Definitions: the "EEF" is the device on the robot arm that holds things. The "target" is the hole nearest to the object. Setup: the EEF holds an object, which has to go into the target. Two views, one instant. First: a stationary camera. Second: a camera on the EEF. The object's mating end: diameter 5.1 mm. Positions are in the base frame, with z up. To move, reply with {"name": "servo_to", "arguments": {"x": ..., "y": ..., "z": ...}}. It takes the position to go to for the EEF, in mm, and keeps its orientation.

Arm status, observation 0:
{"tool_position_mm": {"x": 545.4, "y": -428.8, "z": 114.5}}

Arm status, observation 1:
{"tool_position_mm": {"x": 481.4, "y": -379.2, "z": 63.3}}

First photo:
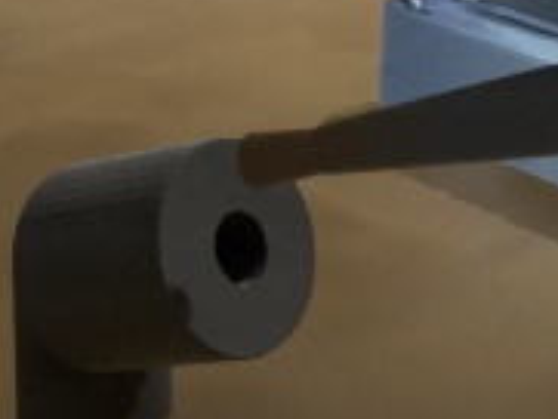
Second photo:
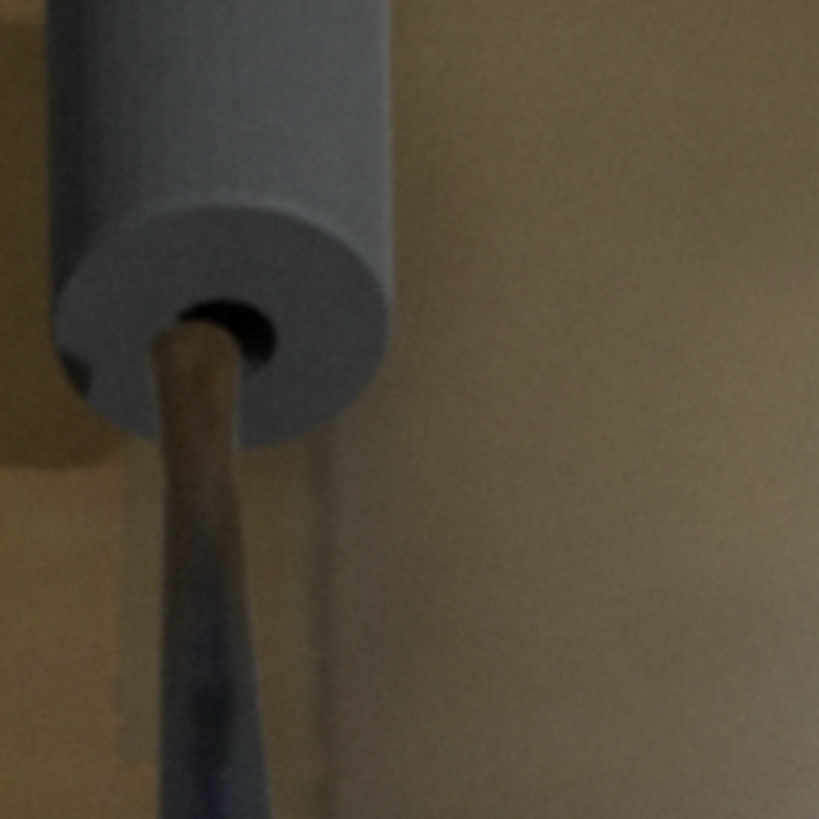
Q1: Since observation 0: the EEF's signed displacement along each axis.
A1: {"x": -64.0, "y": 49.6, "z": -51.2}
